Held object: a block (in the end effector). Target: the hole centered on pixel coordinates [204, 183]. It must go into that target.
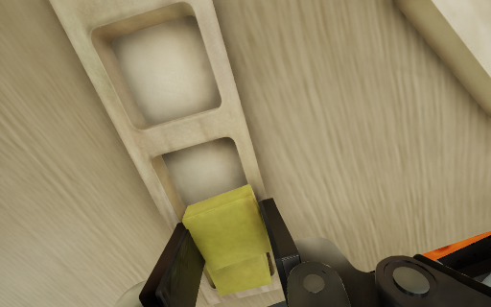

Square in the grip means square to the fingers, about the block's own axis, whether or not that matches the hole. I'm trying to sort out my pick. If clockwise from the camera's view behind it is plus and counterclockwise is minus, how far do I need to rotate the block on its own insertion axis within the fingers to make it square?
5°
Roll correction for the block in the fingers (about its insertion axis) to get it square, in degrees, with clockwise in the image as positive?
5°
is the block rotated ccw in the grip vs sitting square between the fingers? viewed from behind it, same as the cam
yes
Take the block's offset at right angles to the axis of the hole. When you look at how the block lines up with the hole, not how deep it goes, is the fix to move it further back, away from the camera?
No
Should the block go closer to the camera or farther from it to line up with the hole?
Closer
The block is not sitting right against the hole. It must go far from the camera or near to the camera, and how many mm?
Near to the camera, by 15.5 mm.
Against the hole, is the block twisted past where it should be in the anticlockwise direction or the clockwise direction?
anticlockwise
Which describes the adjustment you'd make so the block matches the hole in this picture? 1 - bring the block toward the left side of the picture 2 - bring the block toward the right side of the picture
1
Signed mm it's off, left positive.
-15.1 mm
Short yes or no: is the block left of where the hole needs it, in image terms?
No
